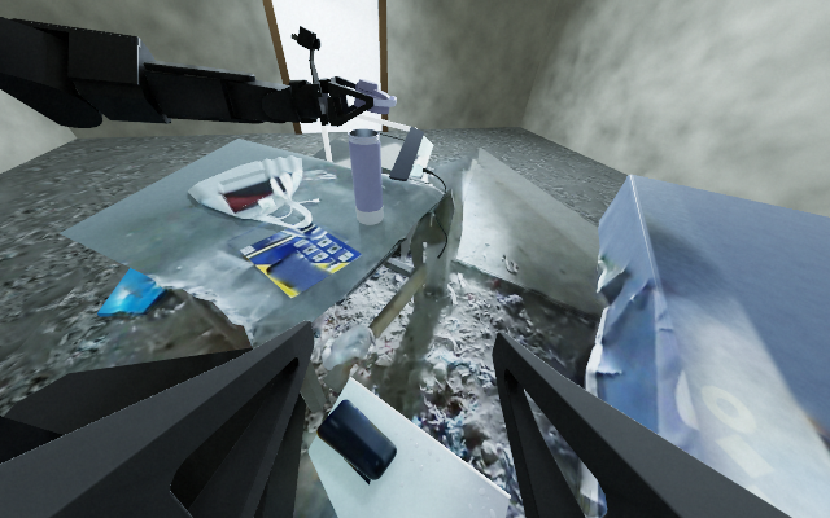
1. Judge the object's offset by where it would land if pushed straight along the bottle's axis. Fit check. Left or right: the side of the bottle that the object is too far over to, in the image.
Right
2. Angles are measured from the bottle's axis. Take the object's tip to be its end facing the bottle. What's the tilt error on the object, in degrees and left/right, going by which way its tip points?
10° left
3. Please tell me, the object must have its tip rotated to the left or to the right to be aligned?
To the right.
